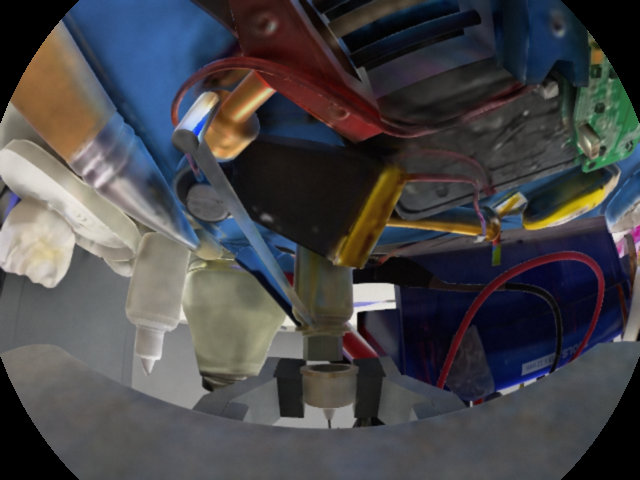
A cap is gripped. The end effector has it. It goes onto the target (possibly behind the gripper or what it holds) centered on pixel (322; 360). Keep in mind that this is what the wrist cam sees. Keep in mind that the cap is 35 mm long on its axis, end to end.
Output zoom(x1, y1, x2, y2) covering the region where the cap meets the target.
zoom(280, 350, 400, 470)
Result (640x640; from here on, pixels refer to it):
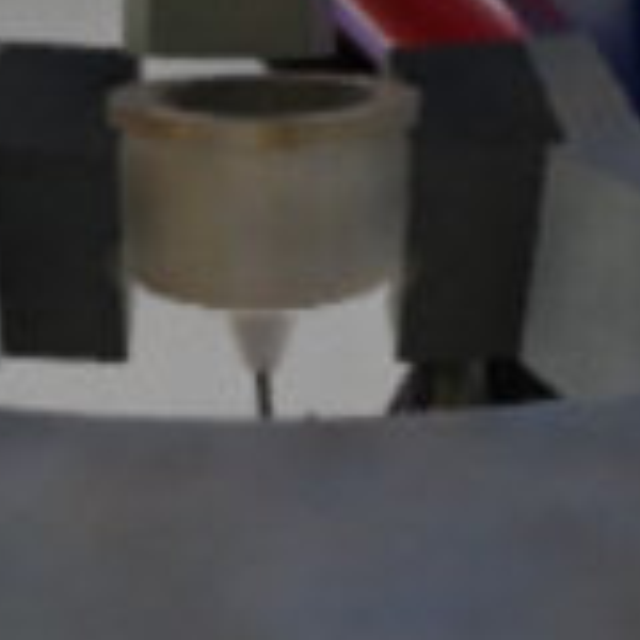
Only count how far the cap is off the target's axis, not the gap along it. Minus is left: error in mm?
2 mm
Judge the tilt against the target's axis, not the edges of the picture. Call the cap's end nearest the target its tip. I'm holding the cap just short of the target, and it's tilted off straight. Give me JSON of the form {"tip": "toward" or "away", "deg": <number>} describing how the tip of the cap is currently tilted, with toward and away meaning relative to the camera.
{"tip": "toward", "deg": 5}
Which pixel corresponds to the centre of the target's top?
(228, 55)
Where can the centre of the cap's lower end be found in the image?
(262, 95)
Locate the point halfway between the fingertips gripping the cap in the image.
(260, 119)
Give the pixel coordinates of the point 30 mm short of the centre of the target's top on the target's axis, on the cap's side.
(226, 474)
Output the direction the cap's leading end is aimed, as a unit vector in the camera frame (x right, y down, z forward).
[0.00, -0.93, 0.37]
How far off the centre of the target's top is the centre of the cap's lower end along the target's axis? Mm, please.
3 mm
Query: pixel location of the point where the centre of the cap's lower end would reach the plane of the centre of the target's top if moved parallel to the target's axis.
(262, 56)
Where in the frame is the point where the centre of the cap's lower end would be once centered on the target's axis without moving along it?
(228, 92)
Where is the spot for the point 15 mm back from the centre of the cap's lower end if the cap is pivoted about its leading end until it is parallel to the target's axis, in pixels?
(261, 315)
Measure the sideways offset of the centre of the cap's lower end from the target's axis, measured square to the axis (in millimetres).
3
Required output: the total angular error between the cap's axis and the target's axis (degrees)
5
